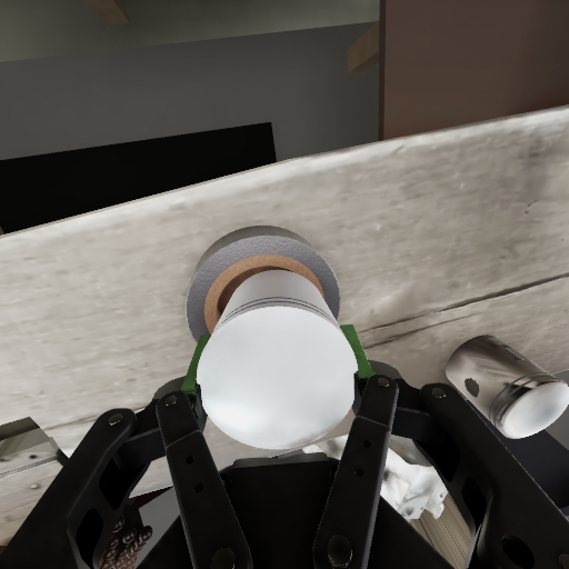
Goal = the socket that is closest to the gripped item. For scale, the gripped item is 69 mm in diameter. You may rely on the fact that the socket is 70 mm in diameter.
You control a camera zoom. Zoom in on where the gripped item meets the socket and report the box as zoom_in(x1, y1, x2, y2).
zoom_in(150, 240, 430, 520)
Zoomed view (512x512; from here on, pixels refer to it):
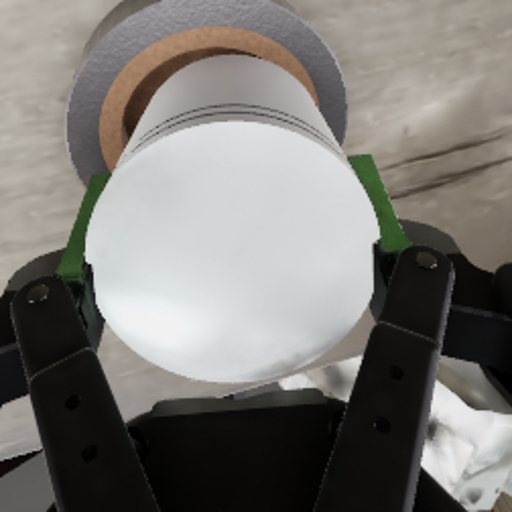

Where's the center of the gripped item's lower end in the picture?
(232, 144)

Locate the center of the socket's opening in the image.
(213, 131)

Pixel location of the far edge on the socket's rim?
(232, 200)

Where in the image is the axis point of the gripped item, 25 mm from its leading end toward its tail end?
(232, 173)

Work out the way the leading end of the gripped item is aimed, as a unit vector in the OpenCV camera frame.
[-0.03, -0.25, 0.97]

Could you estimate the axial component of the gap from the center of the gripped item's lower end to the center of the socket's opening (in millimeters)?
9.9 mm

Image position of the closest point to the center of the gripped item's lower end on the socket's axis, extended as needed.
(216, 144)

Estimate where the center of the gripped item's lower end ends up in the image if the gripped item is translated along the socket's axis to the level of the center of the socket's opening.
(228, 131)

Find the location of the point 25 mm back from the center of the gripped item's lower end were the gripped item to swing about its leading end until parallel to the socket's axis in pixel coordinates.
(243, 184)

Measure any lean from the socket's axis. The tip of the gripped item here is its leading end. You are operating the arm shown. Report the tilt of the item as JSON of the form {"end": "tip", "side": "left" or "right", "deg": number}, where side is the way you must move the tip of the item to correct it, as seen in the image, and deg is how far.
{"end": "tip", "side": "left", "deg": 6}

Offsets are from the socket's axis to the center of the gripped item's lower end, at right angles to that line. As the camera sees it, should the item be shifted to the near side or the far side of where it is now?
the near side

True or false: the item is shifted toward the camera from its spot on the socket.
False

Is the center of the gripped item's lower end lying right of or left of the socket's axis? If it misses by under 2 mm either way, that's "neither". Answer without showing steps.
right

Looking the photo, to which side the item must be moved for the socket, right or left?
Left

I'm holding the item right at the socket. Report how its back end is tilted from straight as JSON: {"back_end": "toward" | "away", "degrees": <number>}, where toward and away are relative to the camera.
{"back_end": "toward", "degrees": 12}

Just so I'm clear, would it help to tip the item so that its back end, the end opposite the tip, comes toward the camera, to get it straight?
No

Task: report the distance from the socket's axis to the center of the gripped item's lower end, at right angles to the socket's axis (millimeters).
6.0 mm
